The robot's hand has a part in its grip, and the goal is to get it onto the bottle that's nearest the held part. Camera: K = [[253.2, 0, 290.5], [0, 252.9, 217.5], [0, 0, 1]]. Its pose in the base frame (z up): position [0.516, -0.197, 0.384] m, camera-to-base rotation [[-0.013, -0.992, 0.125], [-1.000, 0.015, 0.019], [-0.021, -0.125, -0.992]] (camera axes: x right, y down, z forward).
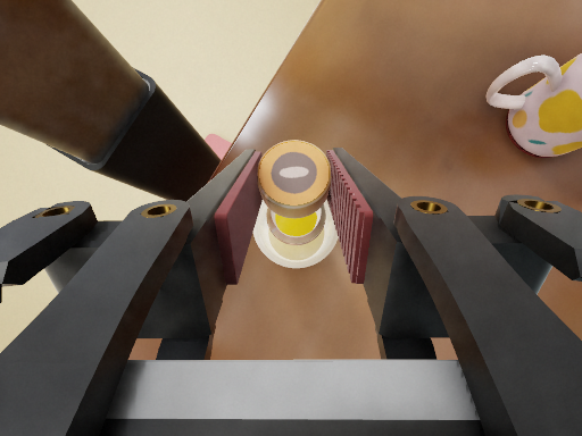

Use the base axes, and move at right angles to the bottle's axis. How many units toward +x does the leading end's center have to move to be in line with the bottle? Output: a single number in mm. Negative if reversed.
-10.1

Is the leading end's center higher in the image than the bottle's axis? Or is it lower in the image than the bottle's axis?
Higher

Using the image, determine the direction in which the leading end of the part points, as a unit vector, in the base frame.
[-0.16, 0.00, -0.99]

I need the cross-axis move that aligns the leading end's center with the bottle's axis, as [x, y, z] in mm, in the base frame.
[-10.1, -0.6, 0.0]

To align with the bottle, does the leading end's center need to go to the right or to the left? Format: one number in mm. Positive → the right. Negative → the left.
0.7

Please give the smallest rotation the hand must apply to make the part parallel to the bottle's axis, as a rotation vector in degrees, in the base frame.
[0, -9, 0]

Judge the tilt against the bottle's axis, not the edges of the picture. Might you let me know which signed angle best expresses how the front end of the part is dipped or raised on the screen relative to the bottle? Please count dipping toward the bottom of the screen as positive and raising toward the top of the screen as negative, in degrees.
+9°

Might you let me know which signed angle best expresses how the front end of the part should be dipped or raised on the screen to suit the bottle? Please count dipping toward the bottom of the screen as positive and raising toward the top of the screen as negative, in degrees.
-9°
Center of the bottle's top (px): [296, 214]
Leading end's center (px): [294, 185]
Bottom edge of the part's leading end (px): [294, 218]
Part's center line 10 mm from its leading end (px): [294, 176]
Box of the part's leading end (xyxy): [260, 154, 329, 218]
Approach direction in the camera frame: [0.02, 0.12, 0.99]
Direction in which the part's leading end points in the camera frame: [0.03, 0.28, 0.96]
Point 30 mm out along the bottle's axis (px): [296, 204]
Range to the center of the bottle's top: 14.3 cm

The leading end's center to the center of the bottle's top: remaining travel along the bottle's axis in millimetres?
Can't tell exactly when looking along the axis: roughly 14 to 30 mm. A side view would help.
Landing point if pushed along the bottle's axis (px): [294, 196]
